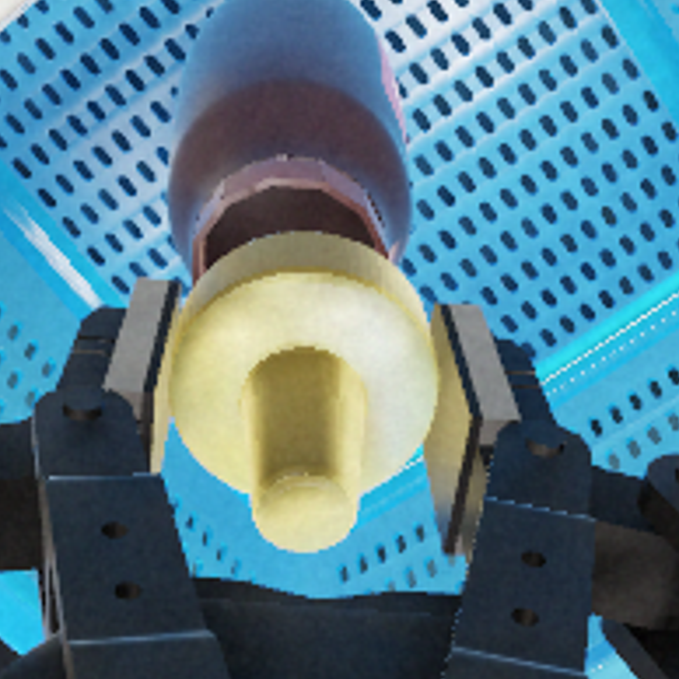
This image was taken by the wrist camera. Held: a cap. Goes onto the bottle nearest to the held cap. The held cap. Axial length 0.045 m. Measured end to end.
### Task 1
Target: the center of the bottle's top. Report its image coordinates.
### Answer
(289, 271)

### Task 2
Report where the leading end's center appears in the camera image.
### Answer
(302, 349)

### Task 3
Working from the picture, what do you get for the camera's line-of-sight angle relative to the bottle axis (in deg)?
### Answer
23.4°

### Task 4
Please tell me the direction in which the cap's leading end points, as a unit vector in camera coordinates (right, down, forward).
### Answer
[0.05, -0.36, 0.93]

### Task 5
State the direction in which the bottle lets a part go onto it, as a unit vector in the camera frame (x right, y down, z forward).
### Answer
[0.05, -0.36, 0.93]

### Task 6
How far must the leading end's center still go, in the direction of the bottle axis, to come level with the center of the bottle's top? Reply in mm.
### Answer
19.0 mm

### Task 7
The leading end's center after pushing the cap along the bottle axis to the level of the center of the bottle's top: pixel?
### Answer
(302, 298)

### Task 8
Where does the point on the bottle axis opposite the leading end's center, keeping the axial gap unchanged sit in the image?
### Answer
(288, 320)

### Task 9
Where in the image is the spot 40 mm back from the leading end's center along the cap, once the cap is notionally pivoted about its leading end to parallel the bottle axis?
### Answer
(304, 492)

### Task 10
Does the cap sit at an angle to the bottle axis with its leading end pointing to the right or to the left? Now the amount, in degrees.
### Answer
left, 0.1°

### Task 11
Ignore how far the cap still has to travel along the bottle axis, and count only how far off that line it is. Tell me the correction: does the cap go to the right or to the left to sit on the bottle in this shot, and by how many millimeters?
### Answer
To the left, 2.2 millimeters

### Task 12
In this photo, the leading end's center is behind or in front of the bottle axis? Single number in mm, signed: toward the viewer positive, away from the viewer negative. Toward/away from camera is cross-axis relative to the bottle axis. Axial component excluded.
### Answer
-5.0

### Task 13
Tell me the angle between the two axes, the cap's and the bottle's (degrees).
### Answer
0.3°
